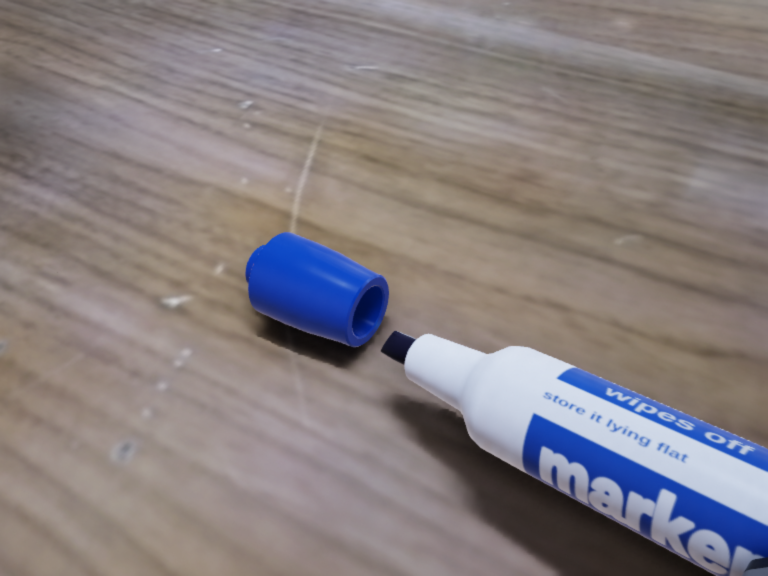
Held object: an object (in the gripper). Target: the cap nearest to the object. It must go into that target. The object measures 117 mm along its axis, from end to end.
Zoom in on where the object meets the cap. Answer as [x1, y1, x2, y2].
[270, 180, 600, 510]
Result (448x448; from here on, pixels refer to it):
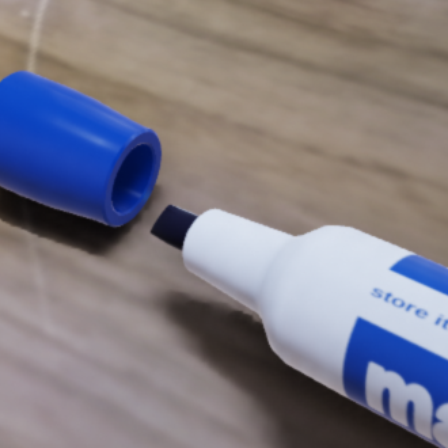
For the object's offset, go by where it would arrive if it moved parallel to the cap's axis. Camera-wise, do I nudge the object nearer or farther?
farther
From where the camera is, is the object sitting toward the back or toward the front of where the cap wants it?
front
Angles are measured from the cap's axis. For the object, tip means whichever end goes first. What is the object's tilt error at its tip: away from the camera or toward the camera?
The tip is off by 11° away from the camera.
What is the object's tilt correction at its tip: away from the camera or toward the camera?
The tip needs 11° toward the camera.
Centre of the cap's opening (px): [134, 179]
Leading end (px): [152, 222]
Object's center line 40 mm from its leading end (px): [414, 349]
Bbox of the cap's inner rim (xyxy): [113, 144, 154, 212]
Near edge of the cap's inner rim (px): [118, 171]
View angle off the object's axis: 55°
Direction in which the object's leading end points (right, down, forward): [-0.74, -0.32, 0.60]
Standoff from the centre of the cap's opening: 9.4 mm
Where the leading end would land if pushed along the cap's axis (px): [95, 197]
